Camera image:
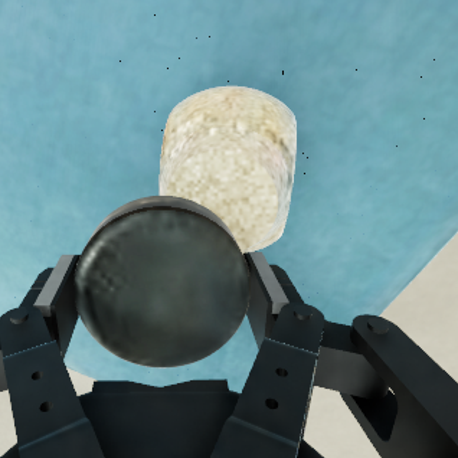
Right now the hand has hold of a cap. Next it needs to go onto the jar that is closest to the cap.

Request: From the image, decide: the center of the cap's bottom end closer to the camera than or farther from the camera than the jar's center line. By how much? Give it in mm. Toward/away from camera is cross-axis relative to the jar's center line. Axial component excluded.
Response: Farther, 19.1 mm
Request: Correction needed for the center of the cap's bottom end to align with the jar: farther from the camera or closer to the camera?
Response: Closer
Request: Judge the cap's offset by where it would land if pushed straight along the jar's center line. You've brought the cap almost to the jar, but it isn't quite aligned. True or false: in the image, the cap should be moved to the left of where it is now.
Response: False
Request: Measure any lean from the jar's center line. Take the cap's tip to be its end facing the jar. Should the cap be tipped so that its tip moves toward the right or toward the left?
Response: Its tip should move toward the right.
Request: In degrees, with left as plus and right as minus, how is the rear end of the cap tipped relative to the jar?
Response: -10°
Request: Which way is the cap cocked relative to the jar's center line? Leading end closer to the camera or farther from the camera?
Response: Farther
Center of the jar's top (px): (220, 204)
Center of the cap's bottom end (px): (162, 272)
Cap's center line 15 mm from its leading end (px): (162, 289)
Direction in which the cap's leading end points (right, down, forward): [0.00, -0.28, 0.96]
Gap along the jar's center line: 41.1 mm
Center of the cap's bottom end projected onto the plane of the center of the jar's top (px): (179, 228)
